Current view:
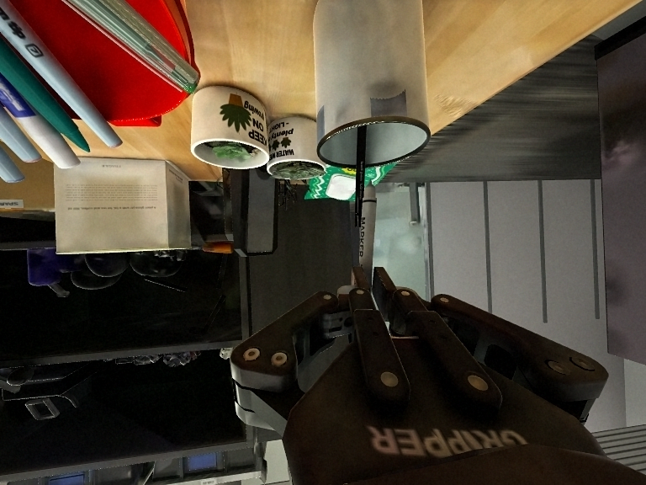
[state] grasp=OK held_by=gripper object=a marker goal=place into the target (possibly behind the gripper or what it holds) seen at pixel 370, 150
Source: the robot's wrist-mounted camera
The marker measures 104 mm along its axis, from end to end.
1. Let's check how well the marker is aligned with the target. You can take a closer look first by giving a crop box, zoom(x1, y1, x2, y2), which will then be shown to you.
zoom(260, 60, 470, 270)
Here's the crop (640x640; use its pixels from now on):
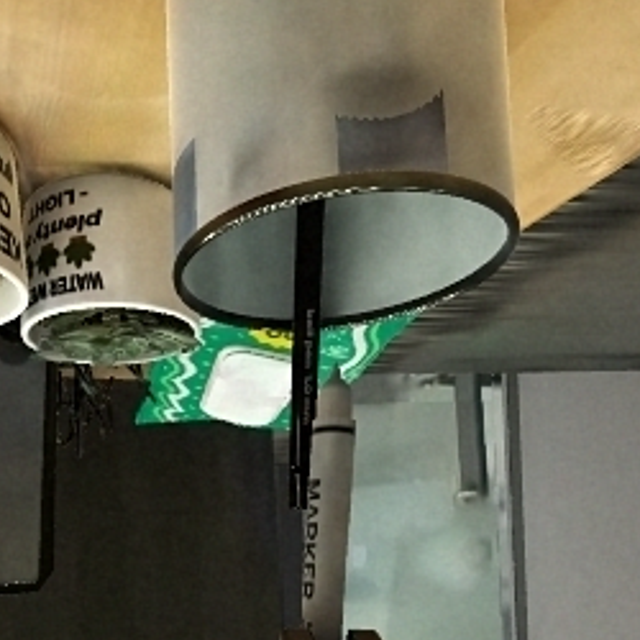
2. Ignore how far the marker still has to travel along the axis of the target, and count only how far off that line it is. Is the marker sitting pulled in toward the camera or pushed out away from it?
Pushed out away from the camera, 17.0 mm.
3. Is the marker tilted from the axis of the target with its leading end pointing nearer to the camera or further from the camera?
Further
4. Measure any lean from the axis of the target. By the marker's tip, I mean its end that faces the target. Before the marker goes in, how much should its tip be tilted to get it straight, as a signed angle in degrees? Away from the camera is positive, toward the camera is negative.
-1.8°
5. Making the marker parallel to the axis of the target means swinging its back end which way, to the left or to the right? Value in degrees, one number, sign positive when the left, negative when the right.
-5.2
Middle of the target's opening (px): (337, 276)
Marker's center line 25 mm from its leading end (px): (331, 462)
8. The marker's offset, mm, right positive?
-1.3 mm
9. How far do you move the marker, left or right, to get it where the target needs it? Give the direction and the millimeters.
1.3 mm right
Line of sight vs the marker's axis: 72.7°
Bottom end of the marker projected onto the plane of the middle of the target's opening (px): (333, 304)
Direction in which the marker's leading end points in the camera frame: [0.05, -1.00, 0.02]
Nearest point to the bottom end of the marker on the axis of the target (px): (340, 340)
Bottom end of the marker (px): (336, 362)
